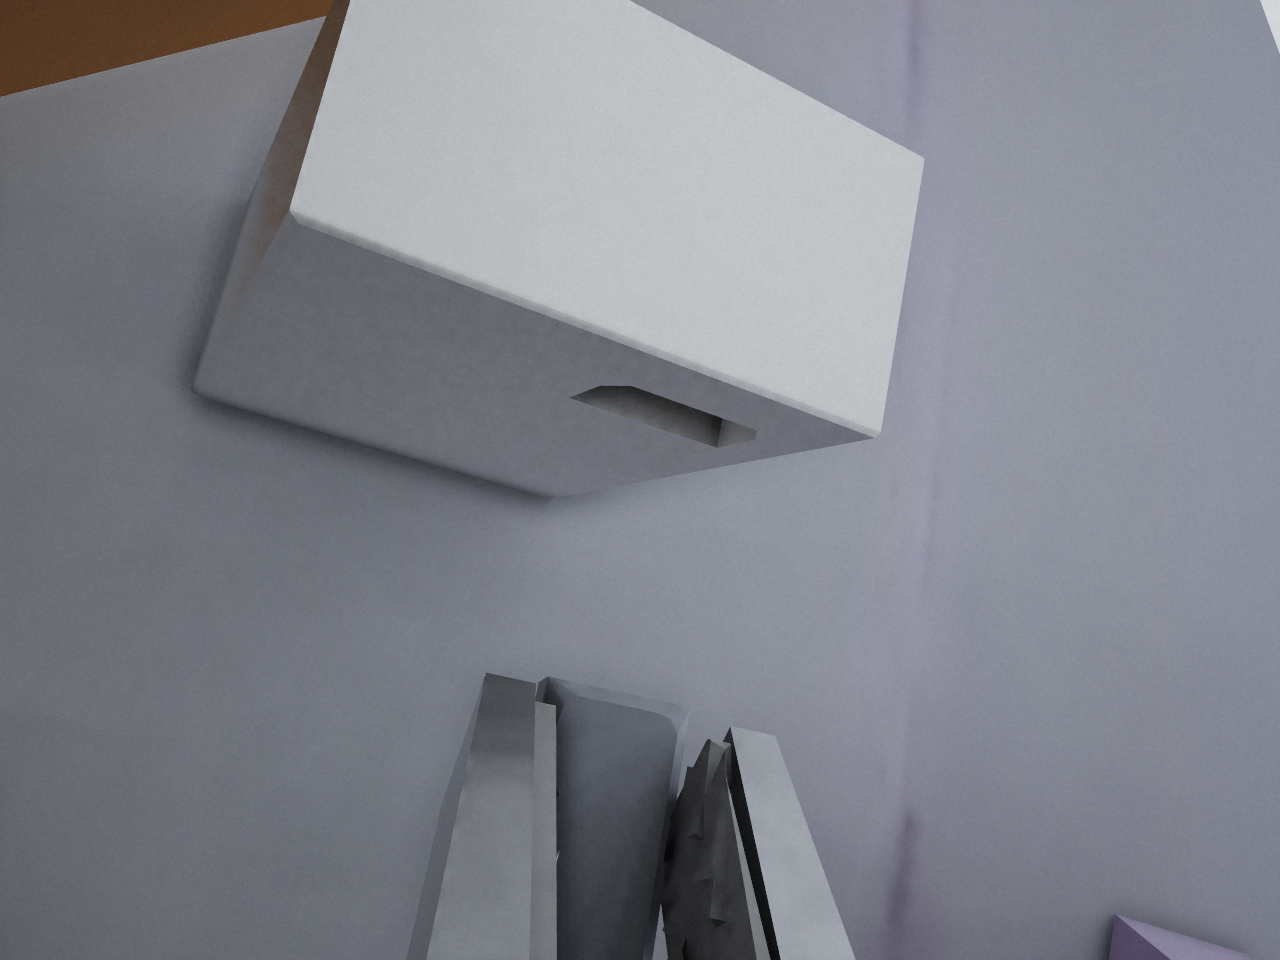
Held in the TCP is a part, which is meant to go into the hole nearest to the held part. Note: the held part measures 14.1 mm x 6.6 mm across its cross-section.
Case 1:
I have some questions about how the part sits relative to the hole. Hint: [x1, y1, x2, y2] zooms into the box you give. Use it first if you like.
[380, 210, 1130, 960]
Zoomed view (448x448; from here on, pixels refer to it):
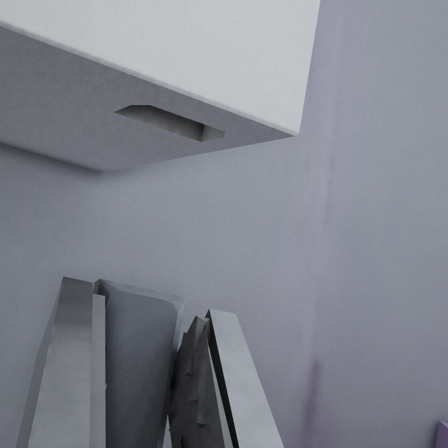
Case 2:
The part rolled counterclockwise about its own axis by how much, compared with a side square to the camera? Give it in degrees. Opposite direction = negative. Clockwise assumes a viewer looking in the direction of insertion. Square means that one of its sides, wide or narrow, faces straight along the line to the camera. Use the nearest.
-13
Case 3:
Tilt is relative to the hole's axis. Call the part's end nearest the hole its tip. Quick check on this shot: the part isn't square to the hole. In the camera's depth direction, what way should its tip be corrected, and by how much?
Toward the camera, 8°
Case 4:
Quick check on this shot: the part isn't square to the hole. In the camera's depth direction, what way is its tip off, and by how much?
Away from the camera, 8°
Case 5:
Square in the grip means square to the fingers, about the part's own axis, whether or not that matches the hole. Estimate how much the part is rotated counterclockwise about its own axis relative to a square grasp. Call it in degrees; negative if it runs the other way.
1
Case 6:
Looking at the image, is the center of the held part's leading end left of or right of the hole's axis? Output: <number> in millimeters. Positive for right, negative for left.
0.3
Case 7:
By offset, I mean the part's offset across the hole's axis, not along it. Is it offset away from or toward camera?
Away
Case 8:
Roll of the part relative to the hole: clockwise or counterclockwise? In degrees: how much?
counterclockwise, 14°
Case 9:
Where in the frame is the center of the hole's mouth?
(173, 123)
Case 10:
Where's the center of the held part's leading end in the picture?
(141, 288)
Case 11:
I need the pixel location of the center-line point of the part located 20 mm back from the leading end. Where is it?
(117, 422)
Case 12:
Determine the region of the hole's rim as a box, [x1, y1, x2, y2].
[115, 104, 224, 141]
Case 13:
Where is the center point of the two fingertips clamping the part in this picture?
(135, 340)
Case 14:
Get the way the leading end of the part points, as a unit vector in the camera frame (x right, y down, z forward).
[0.17, -0.93, 0.34]
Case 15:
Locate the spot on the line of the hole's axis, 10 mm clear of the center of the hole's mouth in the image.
(161, 181)
